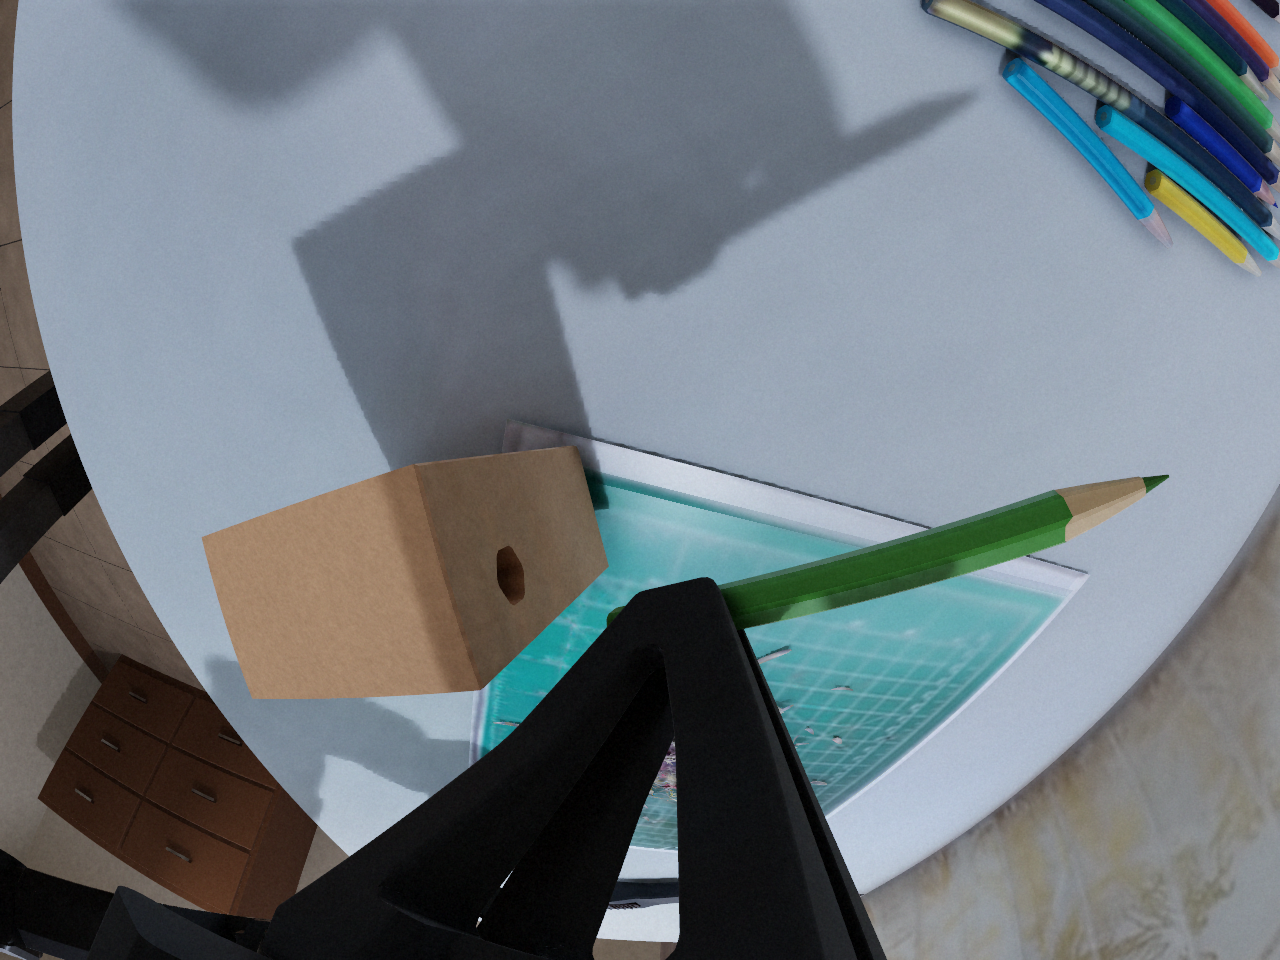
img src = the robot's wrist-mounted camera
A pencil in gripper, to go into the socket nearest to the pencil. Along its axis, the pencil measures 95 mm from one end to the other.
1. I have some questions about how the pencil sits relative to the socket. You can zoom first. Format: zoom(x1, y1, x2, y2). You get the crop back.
zoom(410, 390, 850, 830)
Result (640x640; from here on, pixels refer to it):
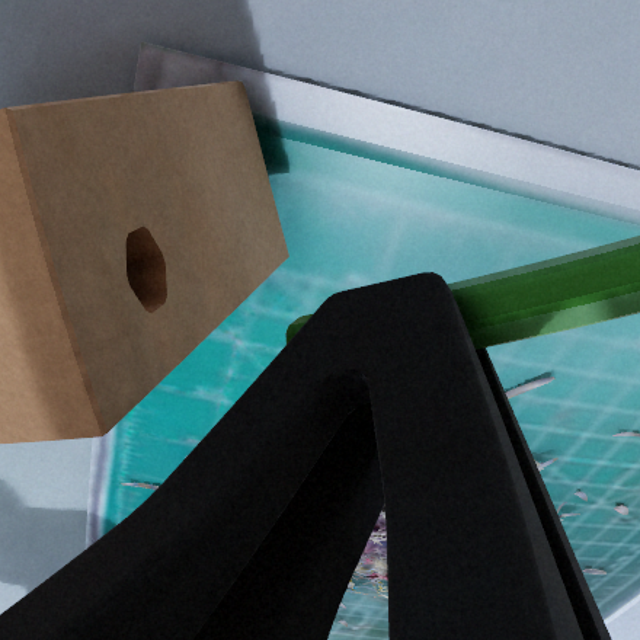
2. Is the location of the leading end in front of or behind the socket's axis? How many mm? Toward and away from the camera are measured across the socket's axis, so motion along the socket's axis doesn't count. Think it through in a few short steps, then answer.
Leading end at (300, 348), socket at (147, 269)
Gap along the axis ≈ 15.1 mm
Pushed straight in, it lands at (190, 366)
Its miss has a component of 24.7 px away from the viewer
Scale that way ≈ 3.53 px/mm
Offset = 24.7 / 3.53 = 7.0 mm
Answer: 7.0 mm behind
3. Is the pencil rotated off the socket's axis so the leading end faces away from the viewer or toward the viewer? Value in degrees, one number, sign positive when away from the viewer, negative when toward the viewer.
14
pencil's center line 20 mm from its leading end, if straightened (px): (461, 318)
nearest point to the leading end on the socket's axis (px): (261, 246)
